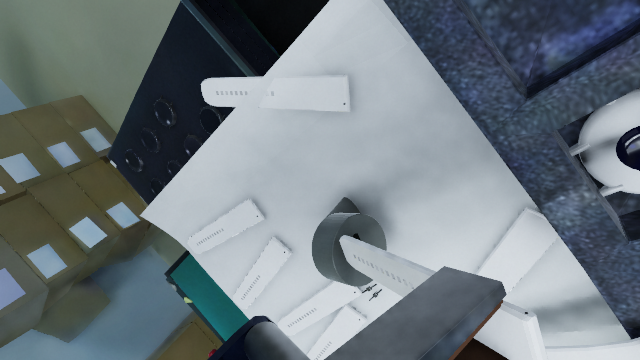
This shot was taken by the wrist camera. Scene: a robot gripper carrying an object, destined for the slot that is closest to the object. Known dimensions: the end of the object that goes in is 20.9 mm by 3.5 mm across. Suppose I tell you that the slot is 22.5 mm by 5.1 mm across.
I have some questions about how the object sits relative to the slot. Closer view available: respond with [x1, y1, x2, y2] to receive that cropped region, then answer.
[300, 170, 490, 360]
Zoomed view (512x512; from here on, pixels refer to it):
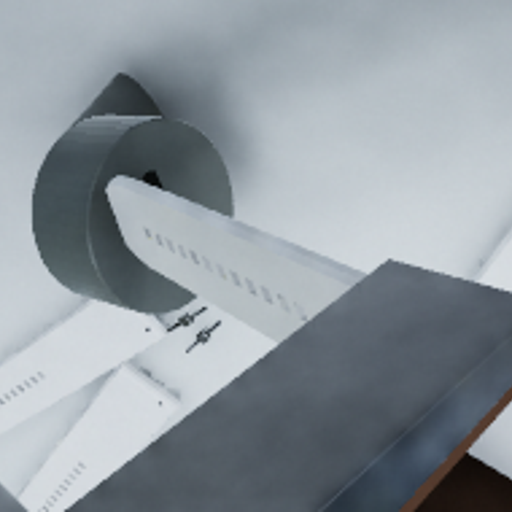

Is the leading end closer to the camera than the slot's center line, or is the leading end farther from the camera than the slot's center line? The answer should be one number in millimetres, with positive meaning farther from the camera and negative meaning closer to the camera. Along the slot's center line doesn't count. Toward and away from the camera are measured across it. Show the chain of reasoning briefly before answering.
Leading end at (117, 210), slot at (165, 215)
Gap along the axis ≈ 0.8 mm
Pushed straight in, it lands at (115, 210)
Its miss has a component of 50.3 px closer to the camera
Scale that way ≈ 3.45 px/mm
Offset = 50.3 / 3.45 = 14.6 mm
Answer: -14.6

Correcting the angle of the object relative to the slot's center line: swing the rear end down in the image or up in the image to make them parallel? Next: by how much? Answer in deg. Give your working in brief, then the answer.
Leading end at (117, 210)
50 mm back along its center line: (249, 278)
If it were straight, that would be at (298, 240)
The difference has a component of 44.6 px down in the image
At about 5.98 px/mm, that's 44.6 / 5.98 = 7.5 mm
Its rear end leans asin(7.5 / 50) = 9° that way, so its leading end points up in the image
Answer: up, 9°

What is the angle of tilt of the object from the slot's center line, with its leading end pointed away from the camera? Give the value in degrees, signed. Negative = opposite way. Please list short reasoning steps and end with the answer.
Leading end at (117, 210)
50 mm back along its center line: (249, 278)
If it were straight, that would be at (298, 240)
The difference has a component of 37.5 px closer to the camera
At about 4.01 px/mm, that's 37.5 / 4.01 = 9.4 mm
Its rear end leans asin(9.4 / 50) = 11° that way, so its leading end points farther from the camera
Answer: 11

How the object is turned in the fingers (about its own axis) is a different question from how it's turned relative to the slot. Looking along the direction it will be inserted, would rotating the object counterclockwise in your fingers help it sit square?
Yes

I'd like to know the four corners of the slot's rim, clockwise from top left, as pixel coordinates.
(138, 179), (153, 167), (191, 249), (177, 263)

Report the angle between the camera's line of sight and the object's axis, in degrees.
30°

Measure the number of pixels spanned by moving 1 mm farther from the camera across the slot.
3.3

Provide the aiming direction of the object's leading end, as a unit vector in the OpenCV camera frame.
[-0.38, -0.05, 0.92]
